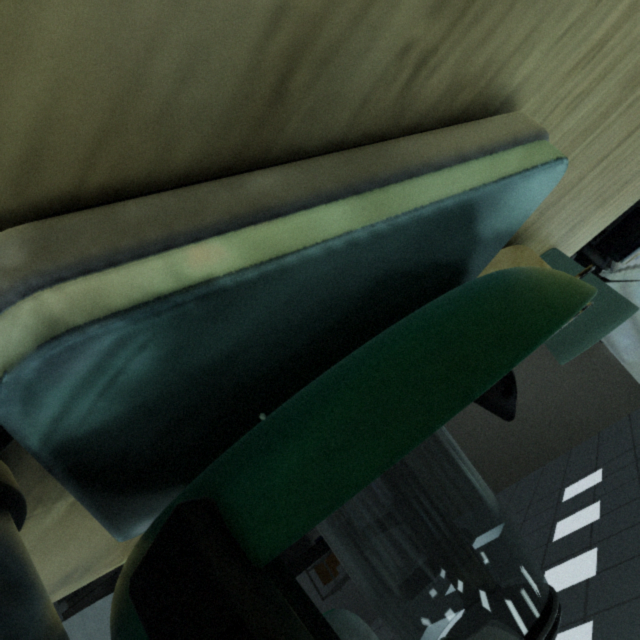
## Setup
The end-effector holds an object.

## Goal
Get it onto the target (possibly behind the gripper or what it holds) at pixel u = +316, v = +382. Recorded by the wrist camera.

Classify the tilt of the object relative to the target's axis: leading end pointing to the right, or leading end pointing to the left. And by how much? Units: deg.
left, 1 degree
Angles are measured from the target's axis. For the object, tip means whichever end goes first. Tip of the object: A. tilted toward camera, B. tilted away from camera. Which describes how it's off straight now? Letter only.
A
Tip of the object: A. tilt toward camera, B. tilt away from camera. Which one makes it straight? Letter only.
B
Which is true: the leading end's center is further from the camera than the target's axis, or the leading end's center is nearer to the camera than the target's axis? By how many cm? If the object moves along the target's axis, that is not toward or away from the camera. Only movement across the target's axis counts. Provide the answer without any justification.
further, 2.5 cm
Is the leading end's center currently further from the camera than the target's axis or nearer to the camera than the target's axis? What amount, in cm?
further, 2.5 cm
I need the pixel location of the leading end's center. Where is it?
(333, 410)
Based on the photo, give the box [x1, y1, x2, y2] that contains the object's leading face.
[136, 270, 495, 544]
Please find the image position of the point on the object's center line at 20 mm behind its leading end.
(365, 454)
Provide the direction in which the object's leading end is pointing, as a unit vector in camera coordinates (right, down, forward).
[-0.59, -0.75, 0.29]
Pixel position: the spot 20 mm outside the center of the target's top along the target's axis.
(351, 432)
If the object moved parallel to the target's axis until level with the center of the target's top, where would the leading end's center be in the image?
(323, 395)
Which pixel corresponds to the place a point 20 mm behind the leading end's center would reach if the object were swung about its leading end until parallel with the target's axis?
(364, 455)
